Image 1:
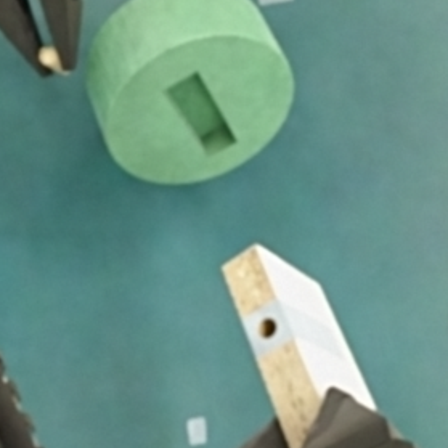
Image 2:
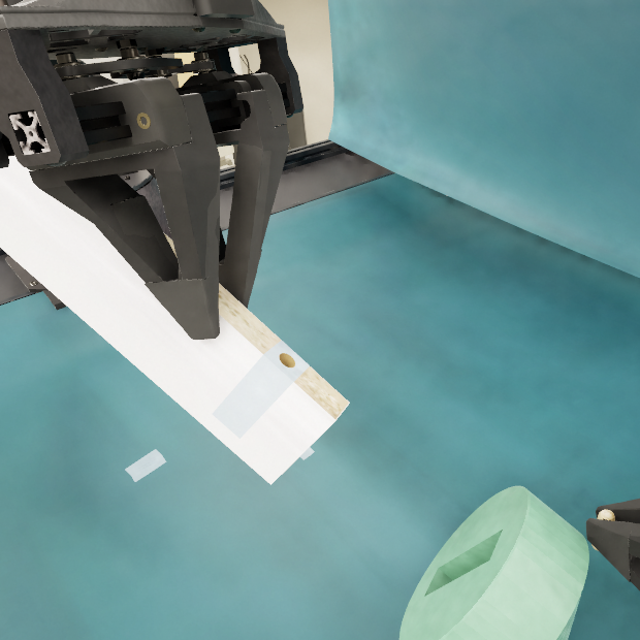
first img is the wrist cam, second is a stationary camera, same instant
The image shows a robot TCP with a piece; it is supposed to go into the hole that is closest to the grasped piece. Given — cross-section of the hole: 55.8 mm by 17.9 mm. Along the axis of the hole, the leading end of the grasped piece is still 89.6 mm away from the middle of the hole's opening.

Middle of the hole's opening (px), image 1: [203, 118]
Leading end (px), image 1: [274, 276]
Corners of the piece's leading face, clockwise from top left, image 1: [222, 267], [256, 244], [318, 285], [288, 303]
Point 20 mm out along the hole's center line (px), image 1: [217, 150]
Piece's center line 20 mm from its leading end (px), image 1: [291, 317]
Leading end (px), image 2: [309, 444]
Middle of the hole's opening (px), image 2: [461, 564]
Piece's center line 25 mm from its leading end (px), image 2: [268, 408]
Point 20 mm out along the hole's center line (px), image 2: [428, 538]
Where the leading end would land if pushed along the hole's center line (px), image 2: [460, 564]
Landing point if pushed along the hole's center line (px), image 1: [203, 121]
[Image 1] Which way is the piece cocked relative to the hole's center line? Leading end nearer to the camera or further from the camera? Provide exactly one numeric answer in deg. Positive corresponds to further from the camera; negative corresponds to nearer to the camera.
4
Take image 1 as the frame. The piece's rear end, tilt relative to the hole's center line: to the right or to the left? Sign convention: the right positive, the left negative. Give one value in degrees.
-1
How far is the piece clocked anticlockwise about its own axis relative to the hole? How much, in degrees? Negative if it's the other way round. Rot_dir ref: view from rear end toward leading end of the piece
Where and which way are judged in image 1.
14
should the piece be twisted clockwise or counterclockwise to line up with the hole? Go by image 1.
clockwise
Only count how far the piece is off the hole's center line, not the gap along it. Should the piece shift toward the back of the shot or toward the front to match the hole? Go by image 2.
Toward the front
